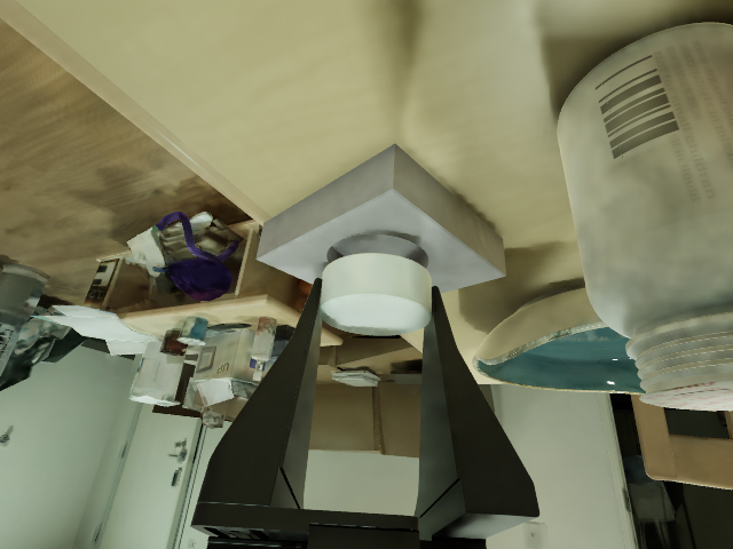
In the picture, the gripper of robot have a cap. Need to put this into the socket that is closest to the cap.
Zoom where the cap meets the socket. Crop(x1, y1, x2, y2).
crop(280, 120, 530, 370)
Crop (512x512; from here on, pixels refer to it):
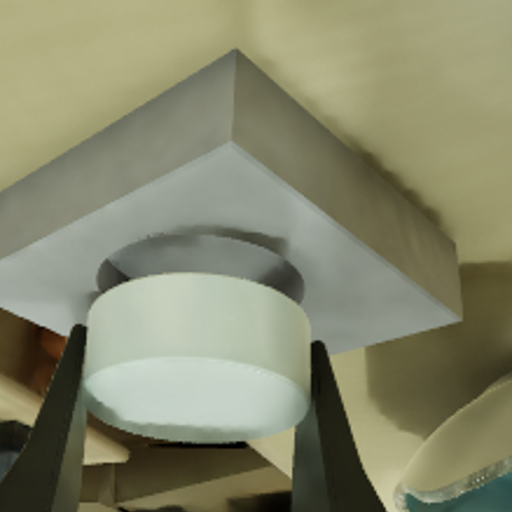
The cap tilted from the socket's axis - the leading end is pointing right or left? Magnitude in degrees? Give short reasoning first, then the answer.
Leading end at (198, 327)
10 mm back along its center line: (195, 373)
If it were straight, that would be at (195, 374)
The difference has a component of 0.6 px right
At about 5.12 px/mm, that's 0.6 / 5.12 = 0.1 mm
Its rear end leans asin(0.1 / 10) = 1° that way, so its leading end points left
=> Left, 1°
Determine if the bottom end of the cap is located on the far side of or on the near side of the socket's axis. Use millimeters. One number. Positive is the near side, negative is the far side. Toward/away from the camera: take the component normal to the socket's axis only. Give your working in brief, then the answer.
Leading end at (198, 327), socket at (200, 289)
Gap along the axis ≈ 15.6 mm
Pushed straight in, it lands at (202, 260)
Its miss has a component of 29.6 px to the near side
Scale that way ≈ 2.23 px/mm
Offset = 29.6 / 2.23 = 13.3 mm
=> 13.3
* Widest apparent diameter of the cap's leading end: 222 px
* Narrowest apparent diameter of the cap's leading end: 99 px
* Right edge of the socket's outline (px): (304, 296)
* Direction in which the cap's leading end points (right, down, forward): [0.06, -0.89, 0.45]
